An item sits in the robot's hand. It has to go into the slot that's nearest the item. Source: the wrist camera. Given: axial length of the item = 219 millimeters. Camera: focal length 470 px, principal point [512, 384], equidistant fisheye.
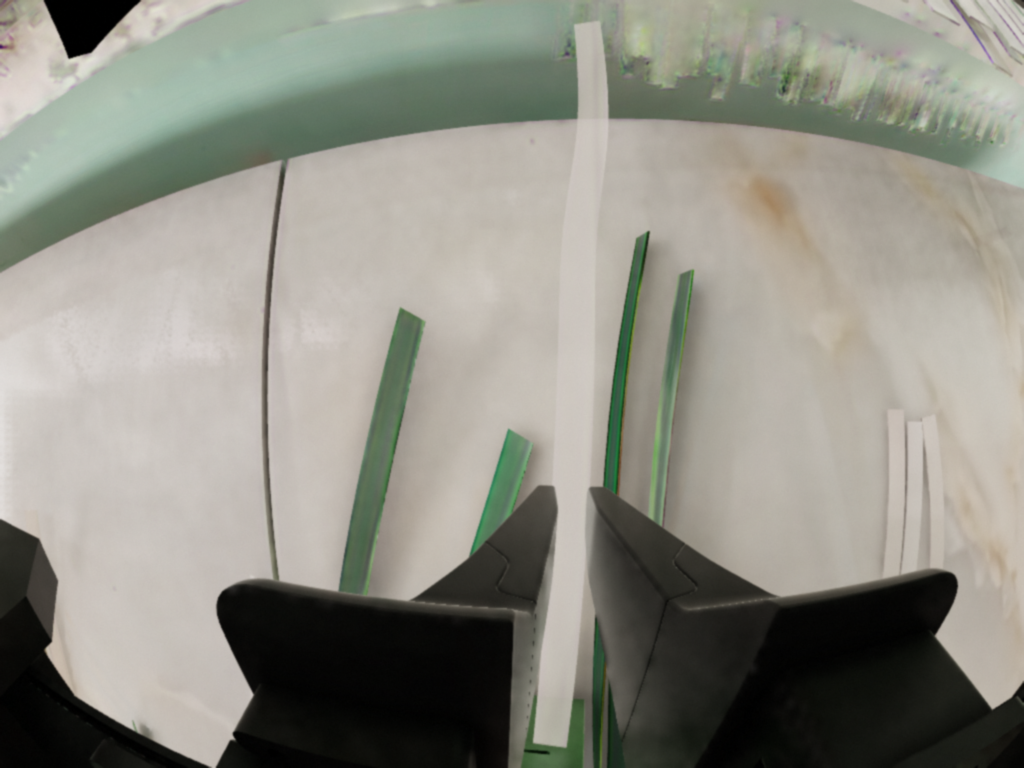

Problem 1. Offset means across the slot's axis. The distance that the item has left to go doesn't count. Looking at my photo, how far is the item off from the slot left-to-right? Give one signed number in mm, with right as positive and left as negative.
+4.9 mm
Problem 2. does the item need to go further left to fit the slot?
yes
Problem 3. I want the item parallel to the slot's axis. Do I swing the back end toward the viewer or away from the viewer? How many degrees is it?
2 deg away
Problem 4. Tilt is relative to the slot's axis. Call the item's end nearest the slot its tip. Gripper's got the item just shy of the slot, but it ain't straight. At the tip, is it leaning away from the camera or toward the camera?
Away
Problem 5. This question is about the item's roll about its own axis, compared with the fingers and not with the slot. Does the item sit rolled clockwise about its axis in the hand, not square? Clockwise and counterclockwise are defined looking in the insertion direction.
Yes
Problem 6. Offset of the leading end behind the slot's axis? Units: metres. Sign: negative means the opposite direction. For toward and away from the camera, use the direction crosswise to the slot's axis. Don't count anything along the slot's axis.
+0.0025
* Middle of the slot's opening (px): [530, 751]
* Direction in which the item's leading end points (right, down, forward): [-0.08, 0.99, -0.13]
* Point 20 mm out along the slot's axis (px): [536, 688]
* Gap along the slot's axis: 0.0008 m
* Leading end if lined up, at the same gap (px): [530, 748]
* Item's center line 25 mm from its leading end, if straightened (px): [558, 666]
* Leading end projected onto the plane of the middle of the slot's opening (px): [549, 747]
